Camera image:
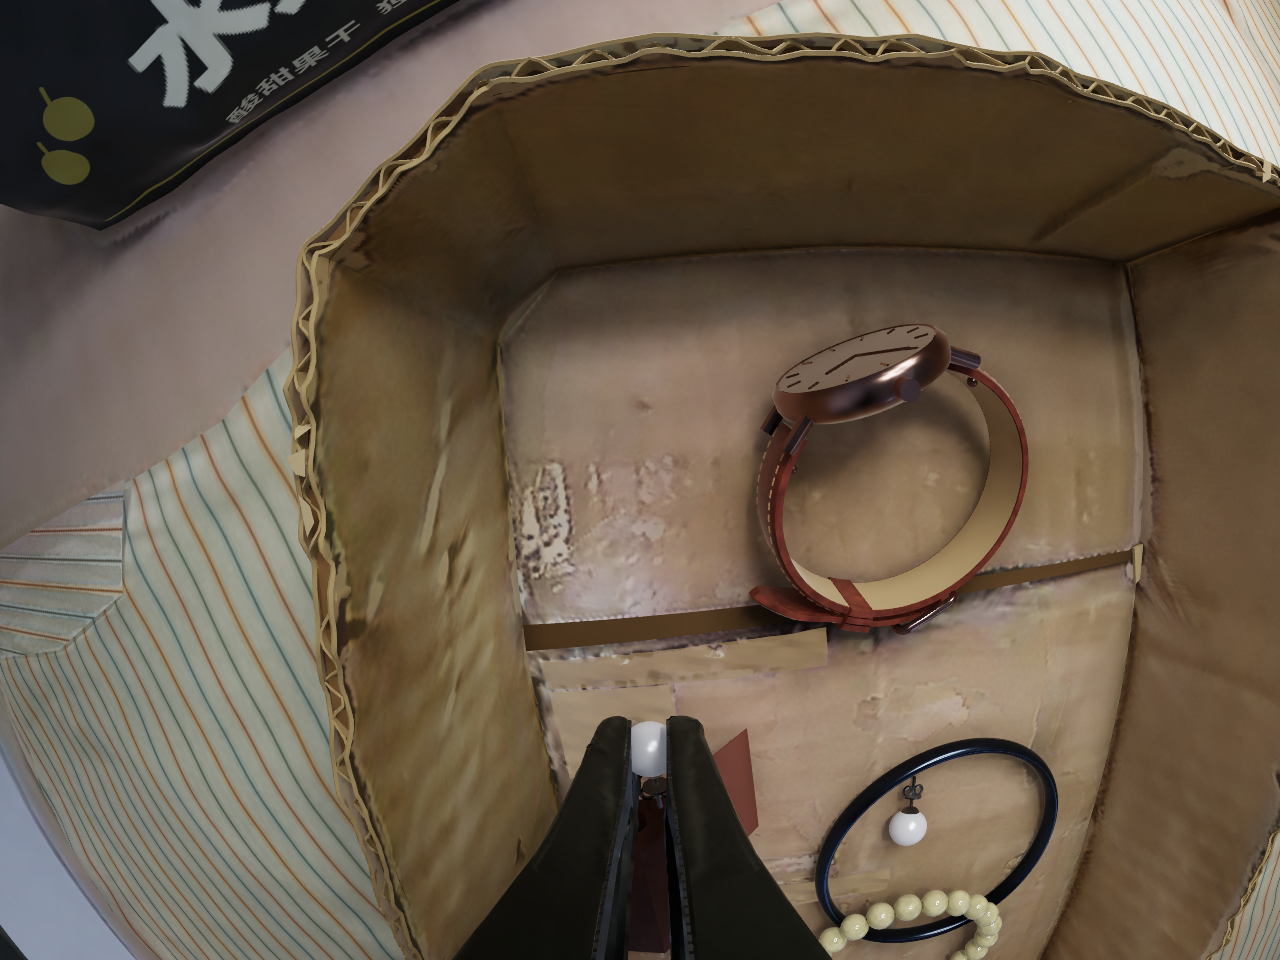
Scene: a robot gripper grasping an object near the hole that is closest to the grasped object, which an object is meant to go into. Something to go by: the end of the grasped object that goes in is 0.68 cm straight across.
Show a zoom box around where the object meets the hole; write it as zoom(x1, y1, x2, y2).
zoom(590, 710, 770, 890)
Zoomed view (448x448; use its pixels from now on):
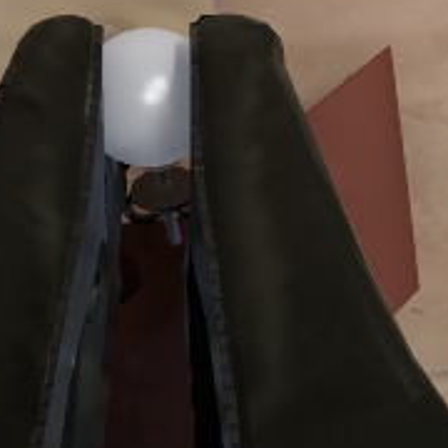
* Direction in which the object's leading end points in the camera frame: [0.15, 0.97, 0.19]
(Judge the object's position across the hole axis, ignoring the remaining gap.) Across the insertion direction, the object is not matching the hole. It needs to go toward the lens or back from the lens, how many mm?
Back from the lens, 2.3 mm.
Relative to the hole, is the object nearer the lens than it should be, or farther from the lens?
Nearer
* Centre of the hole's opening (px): [88, 281]
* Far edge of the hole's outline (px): [82, 250]
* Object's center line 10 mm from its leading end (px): [155, 137]
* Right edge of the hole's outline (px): [144, 270]
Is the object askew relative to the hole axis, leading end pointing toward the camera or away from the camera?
Away
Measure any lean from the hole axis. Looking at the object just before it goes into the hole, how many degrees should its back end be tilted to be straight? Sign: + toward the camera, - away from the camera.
-5.6°
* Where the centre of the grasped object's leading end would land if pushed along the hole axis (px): [182, 280]
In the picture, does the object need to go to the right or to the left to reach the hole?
It needs to go to the left.
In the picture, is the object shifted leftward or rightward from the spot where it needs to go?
It's shifted rightward.
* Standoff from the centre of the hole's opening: 3.5 mm
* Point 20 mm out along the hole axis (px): [35, 54]
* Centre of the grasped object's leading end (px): [175, 243]
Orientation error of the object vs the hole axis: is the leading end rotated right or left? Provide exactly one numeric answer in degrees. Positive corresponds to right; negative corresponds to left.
-0.6
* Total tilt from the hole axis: 5.7°
